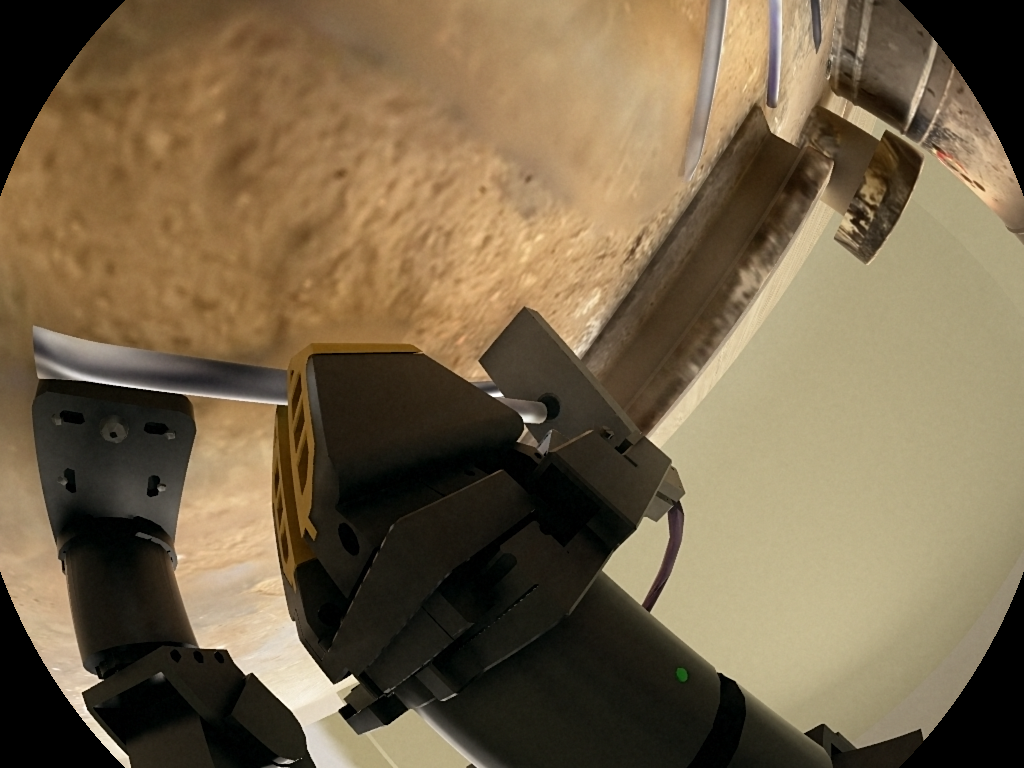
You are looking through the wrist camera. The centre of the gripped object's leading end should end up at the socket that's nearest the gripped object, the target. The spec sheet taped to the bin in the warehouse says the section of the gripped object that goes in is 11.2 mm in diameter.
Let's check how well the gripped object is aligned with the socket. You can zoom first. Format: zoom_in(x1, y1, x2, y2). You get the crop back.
zoom_in(500, 370, 600, 470)
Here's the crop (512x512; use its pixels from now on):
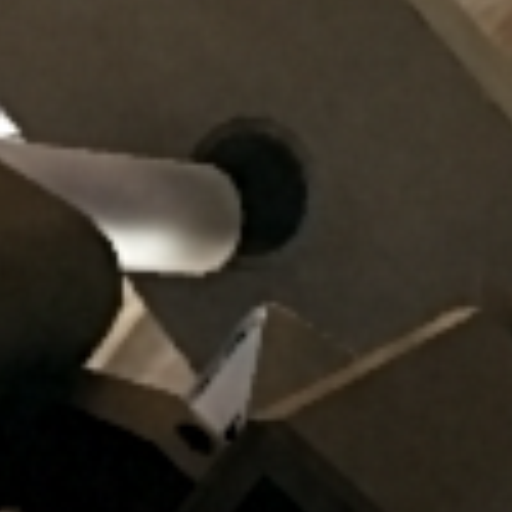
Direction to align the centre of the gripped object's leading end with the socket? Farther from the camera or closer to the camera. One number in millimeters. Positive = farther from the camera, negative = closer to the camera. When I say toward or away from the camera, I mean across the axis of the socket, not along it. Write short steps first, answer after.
Leading end at (198, 219), socket at (250, 193)
Gap along the axis ≈ 10.4 mm
Pushed straight in, it lands at (246, 215)
Its miss has a component of 5.4 px farther from the camera
Scale that way ≈ 8.21 px/mm
Offset = 5.4 / 8.21 = 0.7 mm
So: -0.7
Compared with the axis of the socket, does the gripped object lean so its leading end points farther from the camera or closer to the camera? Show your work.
If it were straight, the gripped object would be seen about 30° from end-on
It's seen about 39° from end-on
Its rear end leans 39 - 30 = 9° farther from the camera, so its leading end points closer to the camera
So: Closer
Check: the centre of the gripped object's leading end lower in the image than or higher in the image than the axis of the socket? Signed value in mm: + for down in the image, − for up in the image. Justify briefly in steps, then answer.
Leading end at (198, 219), socket at (250, 193)
Gap along the axis ≈ 10.4 mm
Pushed straight in, it lands at (246, 215)
Its miss has a component of 22.0 px down in the image
Scale that way ≈ 9.31 px/mm
Offset = 22.0 / 9.31 = 2.4 mm
So: +2.4
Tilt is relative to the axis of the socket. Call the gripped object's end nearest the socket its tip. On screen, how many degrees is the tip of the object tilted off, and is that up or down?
5°, down
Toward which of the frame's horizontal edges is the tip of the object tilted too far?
Toward the bottom edge
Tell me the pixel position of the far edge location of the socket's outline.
(194, 196)
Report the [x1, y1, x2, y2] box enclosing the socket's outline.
[195, 130, 307, 257]
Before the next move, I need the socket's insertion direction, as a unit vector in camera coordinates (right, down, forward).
[0.55, 0.03, 0.83]
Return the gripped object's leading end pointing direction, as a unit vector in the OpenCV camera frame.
[0.68, 0.11, 0.72]
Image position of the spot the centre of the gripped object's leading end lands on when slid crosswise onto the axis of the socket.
(203, 195)
